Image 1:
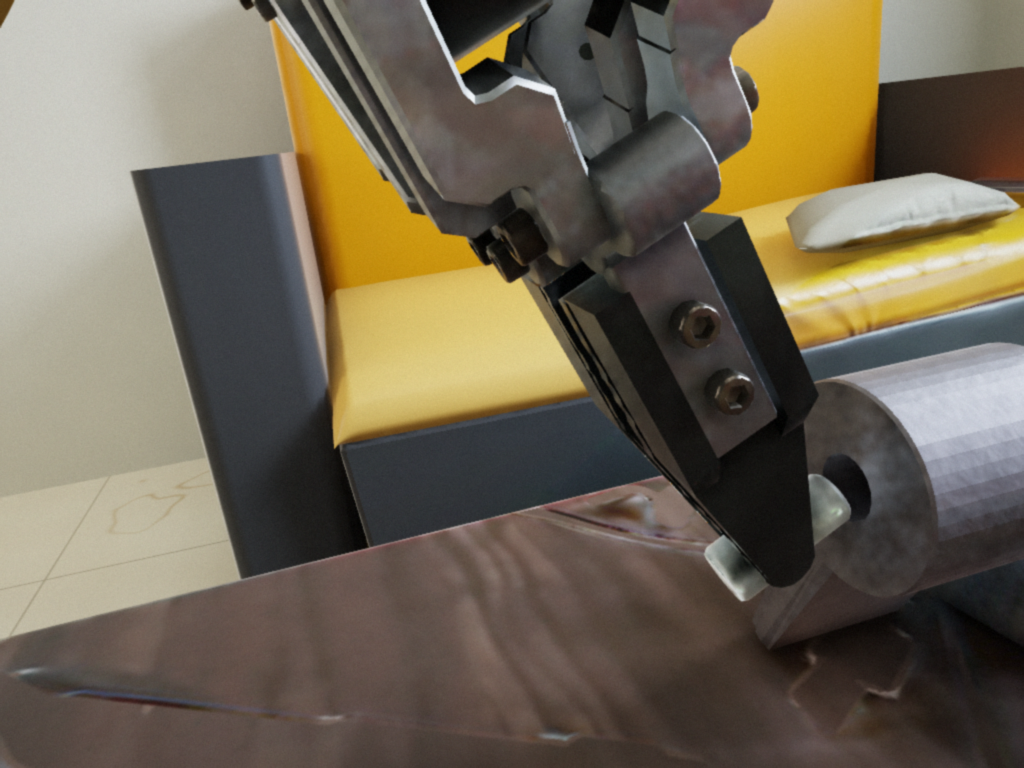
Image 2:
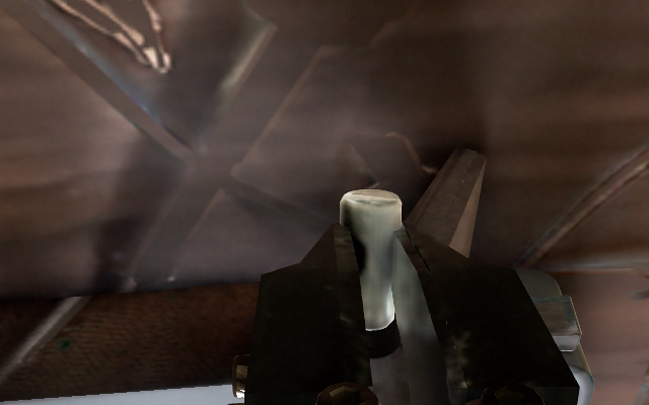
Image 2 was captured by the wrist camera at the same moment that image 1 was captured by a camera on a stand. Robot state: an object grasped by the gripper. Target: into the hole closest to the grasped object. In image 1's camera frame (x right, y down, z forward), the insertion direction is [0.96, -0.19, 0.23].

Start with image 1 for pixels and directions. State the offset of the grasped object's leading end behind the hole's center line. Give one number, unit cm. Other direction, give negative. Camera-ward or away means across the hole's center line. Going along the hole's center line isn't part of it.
-0.05
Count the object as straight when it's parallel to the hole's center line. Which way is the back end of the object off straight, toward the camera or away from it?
Away from the camera, by 17°.
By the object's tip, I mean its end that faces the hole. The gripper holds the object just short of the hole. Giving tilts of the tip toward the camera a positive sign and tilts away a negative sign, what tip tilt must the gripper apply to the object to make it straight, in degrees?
-17°
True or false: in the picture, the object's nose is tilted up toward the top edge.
True
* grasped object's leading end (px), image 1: [833, 493]
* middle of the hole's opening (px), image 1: [845, 487]
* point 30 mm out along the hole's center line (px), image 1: [678, 531]
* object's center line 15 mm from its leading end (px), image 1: [759, 549]
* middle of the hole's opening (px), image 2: [371, 330]
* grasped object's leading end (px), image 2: [368, 320]
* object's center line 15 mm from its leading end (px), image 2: [370, 239]
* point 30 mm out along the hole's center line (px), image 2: [376, 211]
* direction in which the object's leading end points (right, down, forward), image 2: [0.00, 0.95, 0.30]
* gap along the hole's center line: 0.29 cm
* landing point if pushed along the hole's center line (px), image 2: [367, 330]
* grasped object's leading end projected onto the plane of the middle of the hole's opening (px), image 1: [848, 489]
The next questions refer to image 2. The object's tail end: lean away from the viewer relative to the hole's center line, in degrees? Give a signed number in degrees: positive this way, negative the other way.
27
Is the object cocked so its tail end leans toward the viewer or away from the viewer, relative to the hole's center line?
away
